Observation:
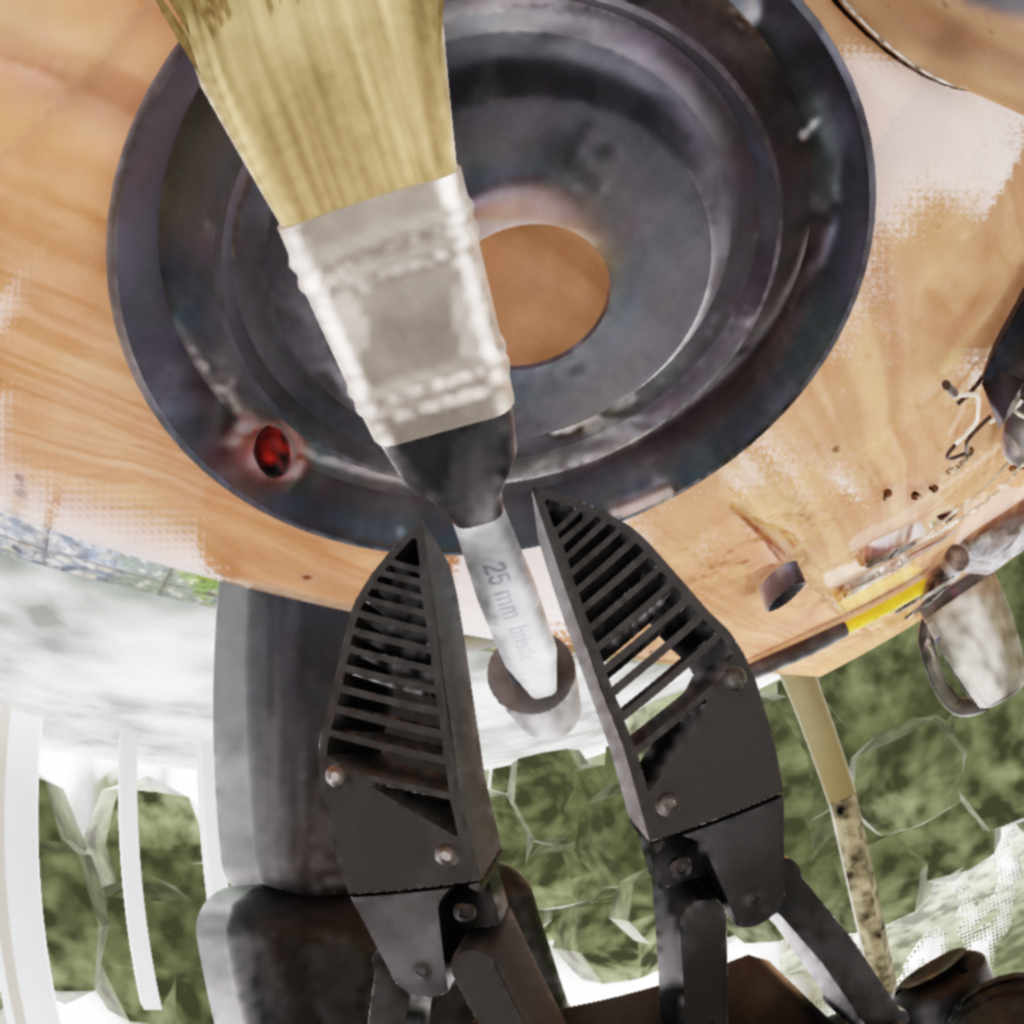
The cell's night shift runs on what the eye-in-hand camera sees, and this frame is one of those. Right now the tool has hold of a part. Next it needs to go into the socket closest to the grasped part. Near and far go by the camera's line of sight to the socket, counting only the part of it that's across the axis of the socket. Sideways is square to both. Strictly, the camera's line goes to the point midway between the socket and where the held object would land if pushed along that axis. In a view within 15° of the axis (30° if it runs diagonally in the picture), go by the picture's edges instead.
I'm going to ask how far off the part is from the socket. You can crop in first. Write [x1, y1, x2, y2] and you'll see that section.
[470, 610, 600, 740]
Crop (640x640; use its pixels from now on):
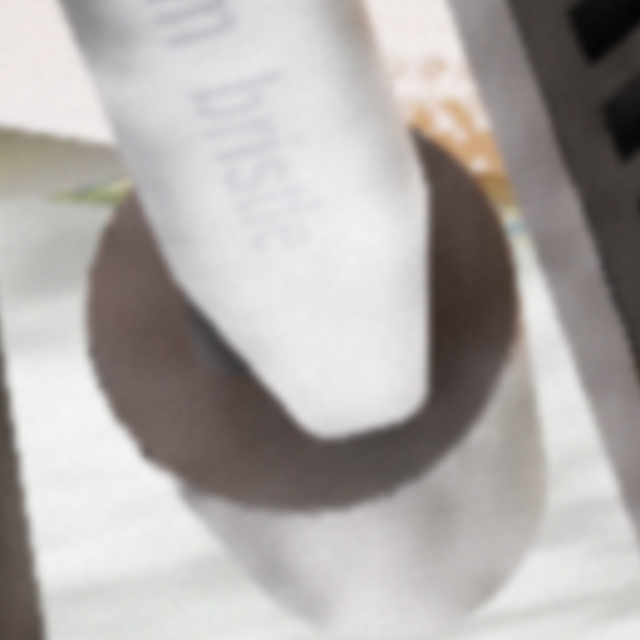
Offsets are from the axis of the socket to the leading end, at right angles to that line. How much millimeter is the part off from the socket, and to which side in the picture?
1.3 mm to the right
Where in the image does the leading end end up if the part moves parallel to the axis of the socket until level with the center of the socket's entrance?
(363, 399)
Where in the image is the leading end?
(358, 388)
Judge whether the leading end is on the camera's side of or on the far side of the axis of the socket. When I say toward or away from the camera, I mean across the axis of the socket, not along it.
Camera's side
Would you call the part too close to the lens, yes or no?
Yes
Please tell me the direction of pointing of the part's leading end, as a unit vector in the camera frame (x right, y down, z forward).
[0.17, 0.62, 0.76]
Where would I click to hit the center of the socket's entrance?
(298, 301)
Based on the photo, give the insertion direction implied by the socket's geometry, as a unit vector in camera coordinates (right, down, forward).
[0.15, 0.54, 0.83]
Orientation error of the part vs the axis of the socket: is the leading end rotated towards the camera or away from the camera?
Towards
